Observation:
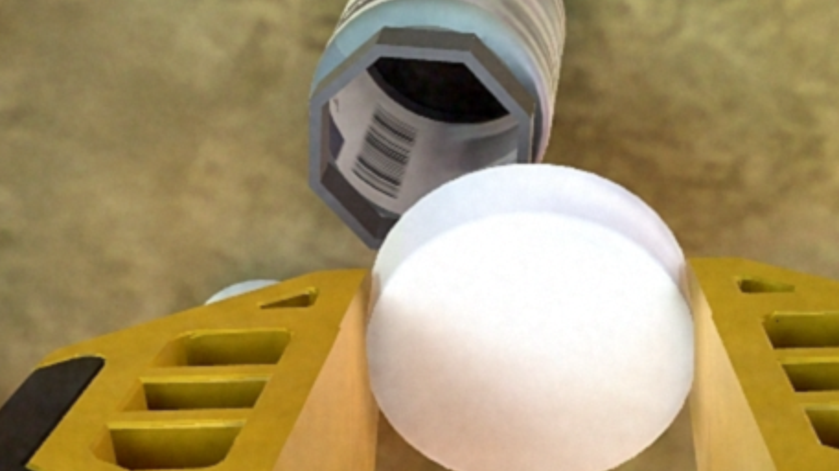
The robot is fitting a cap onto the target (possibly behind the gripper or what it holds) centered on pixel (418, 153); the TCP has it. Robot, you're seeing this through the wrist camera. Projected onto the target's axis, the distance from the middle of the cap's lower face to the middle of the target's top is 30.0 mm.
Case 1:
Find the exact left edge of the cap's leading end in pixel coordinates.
(371, 272)

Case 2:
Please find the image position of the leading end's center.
(529, 299)

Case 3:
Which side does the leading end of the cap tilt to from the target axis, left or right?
Left

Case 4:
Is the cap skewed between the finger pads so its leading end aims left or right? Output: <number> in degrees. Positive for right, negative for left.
0

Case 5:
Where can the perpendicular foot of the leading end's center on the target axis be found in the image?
(385, 261)

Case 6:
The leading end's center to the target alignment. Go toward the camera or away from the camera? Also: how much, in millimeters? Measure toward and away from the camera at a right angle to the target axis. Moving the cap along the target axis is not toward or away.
Toward, 0.6 mm

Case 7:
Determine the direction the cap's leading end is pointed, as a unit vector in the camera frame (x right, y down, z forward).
[0.01, -0.55, 0.84]

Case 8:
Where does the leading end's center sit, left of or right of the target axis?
Right

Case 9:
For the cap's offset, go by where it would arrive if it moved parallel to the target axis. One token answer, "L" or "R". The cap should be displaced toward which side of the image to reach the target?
L

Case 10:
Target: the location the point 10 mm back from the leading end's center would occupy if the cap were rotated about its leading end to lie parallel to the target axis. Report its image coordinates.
(523, 343)

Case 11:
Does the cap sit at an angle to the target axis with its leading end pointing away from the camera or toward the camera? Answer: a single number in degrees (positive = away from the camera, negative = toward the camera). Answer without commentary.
-7

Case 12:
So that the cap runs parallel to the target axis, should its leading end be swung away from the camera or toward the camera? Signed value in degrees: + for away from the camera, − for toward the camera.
7

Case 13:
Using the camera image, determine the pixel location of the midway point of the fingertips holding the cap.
(529, 310)

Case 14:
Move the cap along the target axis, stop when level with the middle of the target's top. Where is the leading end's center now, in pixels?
(546, 186)

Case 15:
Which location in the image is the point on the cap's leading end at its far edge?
(496, 423)

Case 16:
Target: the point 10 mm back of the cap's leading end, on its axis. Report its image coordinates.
(530, 356)
